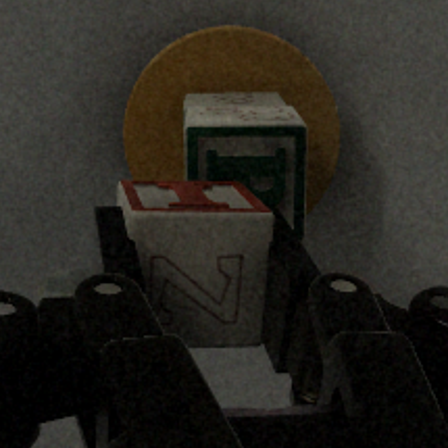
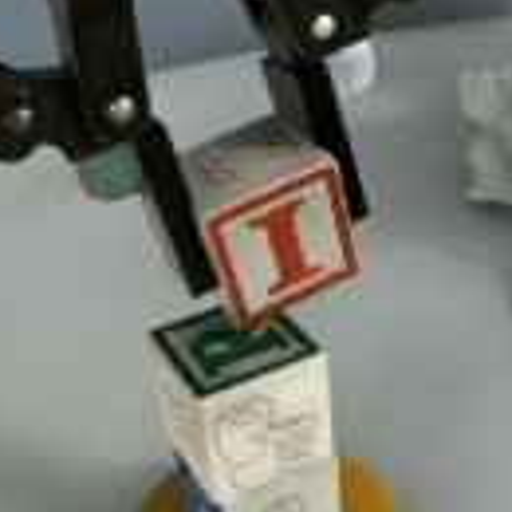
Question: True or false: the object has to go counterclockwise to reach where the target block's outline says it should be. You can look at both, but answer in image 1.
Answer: True.

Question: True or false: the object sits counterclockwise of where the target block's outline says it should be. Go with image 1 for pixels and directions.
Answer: False.

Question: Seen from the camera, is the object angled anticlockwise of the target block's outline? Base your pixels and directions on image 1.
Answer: No

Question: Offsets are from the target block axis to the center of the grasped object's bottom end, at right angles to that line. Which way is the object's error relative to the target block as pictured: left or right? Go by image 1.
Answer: Left

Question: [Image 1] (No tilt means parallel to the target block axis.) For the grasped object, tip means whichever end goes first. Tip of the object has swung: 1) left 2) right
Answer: 1

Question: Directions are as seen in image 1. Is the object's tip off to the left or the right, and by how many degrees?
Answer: The left, 11°

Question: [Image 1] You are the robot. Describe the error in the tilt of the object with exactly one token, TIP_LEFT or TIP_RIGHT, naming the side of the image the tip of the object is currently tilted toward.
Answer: TIP_LEFT

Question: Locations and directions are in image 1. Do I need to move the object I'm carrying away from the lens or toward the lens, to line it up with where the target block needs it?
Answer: I need to move it toward the lens.
